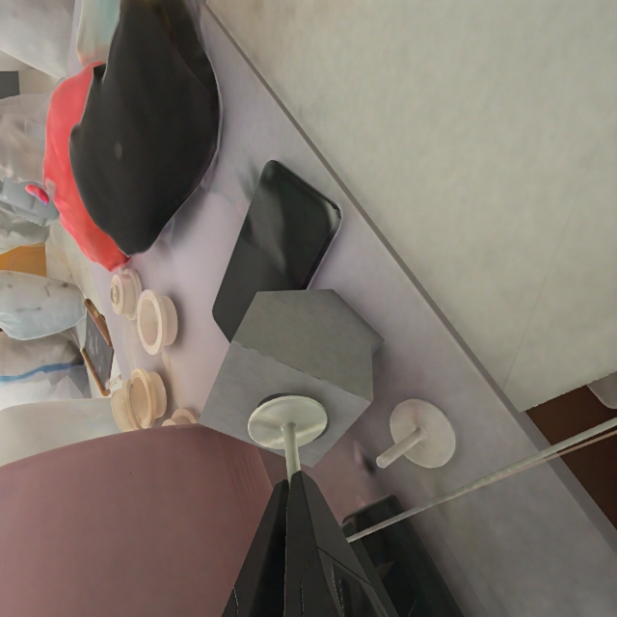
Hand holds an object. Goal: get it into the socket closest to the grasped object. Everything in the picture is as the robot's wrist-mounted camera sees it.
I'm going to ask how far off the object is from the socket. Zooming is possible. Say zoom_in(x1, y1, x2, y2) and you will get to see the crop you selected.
zoom_in(230, 320, 380, 470)
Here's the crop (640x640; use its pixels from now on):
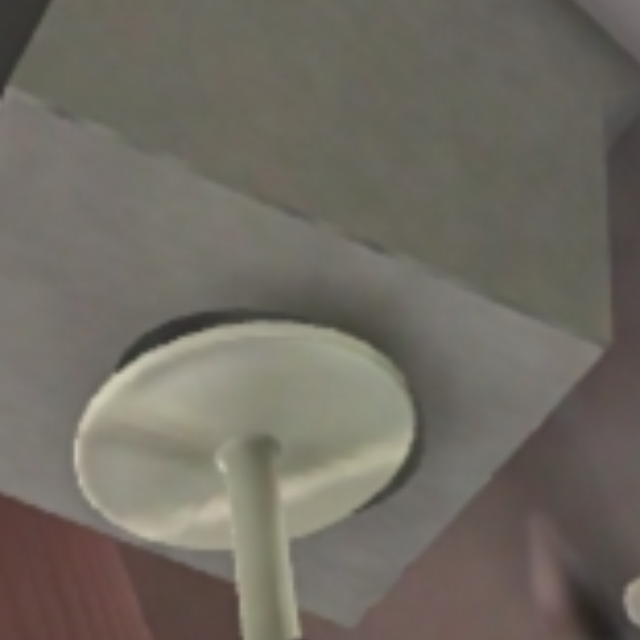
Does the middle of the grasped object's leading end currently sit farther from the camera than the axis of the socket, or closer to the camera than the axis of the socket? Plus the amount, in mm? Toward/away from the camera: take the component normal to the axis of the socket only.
Closer, 7.0 mm
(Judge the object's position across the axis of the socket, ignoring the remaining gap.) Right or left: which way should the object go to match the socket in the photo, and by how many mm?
Right, 1.9 mm
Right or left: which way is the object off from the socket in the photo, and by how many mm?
Left, 1.9 mm
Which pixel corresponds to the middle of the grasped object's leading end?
(246, 432)
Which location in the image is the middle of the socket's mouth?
(266, 420)
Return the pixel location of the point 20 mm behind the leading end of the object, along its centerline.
(268, 614)
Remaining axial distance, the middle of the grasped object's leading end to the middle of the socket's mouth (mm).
7.3 mm
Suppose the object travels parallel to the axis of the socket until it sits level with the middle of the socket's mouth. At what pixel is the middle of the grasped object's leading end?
(258, 377)
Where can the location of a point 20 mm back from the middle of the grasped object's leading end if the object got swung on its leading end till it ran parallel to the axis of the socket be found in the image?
(206, 613)
